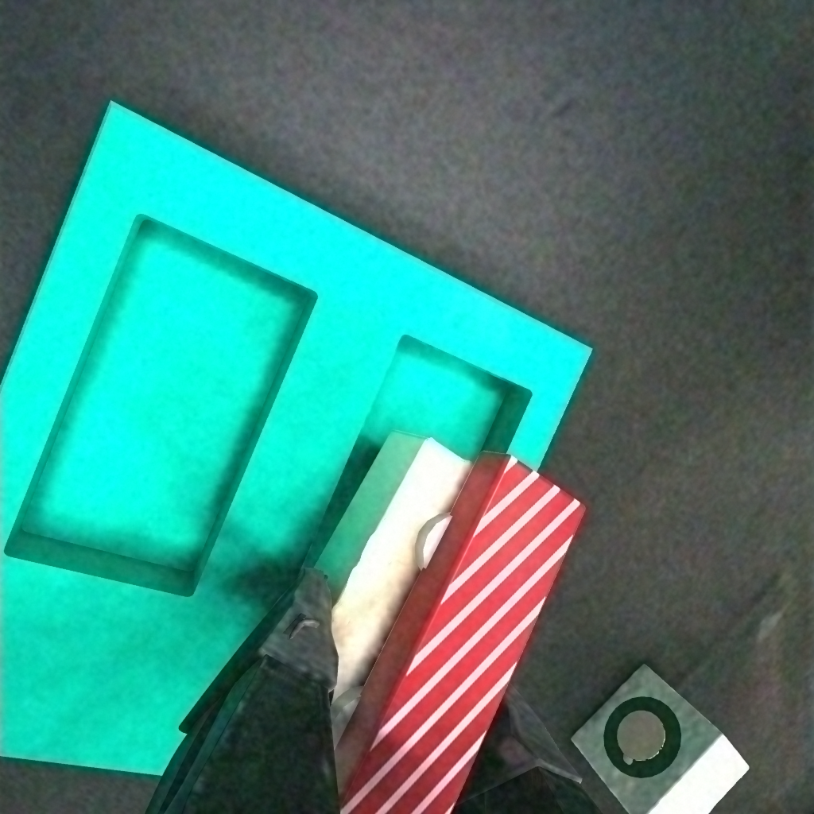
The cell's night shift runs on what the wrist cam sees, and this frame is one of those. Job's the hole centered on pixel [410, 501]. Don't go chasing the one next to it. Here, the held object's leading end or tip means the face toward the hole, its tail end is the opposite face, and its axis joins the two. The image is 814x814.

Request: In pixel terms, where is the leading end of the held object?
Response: [374, 602]
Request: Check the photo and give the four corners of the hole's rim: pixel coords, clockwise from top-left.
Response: [402, 331], [533, 391], [417, 651], [279, 619]
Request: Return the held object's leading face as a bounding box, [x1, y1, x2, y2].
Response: [227, 430, 471, 775]
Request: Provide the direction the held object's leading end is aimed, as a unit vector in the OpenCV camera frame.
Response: [-0.43, 0.00, 0.90]
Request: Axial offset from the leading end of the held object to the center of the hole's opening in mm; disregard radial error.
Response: 11.1 mm
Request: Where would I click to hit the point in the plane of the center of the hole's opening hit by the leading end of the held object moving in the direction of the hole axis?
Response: [362, 579]
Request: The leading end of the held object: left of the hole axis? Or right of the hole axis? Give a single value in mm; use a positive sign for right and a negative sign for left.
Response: -12.2
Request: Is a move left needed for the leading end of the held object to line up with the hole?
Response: no
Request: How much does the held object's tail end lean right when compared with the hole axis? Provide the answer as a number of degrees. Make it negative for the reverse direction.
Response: 7
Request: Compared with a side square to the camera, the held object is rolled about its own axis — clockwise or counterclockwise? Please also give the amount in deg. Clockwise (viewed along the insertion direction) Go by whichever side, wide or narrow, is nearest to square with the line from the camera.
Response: counterclockwise, 9°
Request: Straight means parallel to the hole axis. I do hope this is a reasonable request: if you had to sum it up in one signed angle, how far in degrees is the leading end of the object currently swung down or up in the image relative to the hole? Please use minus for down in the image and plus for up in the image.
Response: -11°
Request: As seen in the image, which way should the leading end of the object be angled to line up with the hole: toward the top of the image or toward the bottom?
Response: top
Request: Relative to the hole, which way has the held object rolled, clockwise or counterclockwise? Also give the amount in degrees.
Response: clockwise, 11°
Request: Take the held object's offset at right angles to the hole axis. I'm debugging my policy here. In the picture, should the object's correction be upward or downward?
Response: Upward
